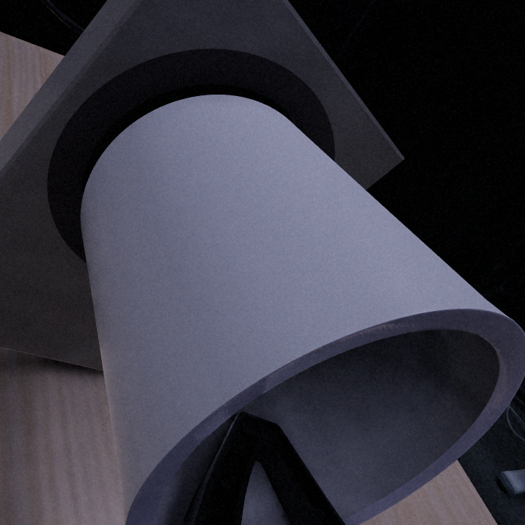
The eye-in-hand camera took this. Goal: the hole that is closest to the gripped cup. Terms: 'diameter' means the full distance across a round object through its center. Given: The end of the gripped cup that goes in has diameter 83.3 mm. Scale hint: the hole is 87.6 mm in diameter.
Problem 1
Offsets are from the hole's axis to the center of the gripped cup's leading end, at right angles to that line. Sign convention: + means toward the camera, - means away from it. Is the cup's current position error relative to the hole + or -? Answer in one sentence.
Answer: The error is +.
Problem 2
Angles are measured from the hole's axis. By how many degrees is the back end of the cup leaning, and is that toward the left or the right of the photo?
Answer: 5°, toward the right.
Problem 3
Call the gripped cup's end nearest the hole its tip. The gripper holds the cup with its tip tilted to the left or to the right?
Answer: The tip is tilted to the left.
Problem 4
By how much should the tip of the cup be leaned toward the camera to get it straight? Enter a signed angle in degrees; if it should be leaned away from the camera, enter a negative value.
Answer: 7°
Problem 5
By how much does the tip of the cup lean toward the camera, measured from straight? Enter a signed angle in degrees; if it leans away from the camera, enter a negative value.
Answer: -7°
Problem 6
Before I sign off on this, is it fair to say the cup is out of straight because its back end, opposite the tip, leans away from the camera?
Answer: No
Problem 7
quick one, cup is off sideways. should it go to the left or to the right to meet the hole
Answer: to the right
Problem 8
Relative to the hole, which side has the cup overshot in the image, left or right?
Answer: Left
